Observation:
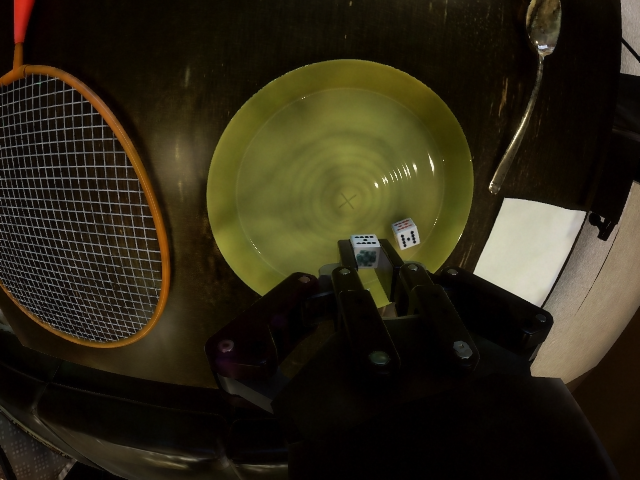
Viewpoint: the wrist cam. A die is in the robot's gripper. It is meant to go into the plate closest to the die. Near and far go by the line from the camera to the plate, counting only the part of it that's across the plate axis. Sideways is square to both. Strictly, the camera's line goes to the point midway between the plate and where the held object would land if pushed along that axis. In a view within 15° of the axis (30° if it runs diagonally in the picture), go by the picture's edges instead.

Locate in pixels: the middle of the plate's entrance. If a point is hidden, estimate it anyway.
(351, 208)
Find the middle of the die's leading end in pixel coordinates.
(361, 245)
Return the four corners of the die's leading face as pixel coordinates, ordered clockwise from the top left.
(350, 233), (375, 233), (372, 256), (348, 256)
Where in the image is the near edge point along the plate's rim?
(282, 82)
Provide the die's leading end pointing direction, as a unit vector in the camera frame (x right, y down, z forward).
[-0.03, -0.50, 0.86]
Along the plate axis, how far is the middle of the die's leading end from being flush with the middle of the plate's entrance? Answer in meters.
0.0191 m
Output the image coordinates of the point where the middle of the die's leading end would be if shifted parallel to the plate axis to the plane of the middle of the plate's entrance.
(355, 231)
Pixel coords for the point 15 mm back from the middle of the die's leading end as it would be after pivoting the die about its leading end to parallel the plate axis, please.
(368, 258)
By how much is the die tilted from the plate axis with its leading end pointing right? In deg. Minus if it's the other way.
4.7
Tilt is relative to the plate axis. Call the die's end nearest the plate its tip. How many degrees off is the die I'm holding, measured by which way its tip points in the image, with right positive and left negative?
4.7°
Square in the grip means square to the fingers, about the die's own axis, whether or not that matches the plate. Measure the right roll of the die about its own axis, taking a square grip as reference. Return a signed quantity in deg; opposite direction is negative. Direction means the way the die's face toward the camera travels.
1.1
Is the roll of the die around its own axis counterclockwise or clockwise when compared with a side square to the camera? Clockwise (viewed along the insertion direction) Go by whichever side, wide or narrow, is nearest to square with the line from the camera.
Clockwise
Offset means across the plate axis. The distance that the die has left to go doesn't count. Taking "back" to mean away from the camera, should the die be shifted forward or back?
forward
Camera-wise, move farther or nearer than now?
Nearer
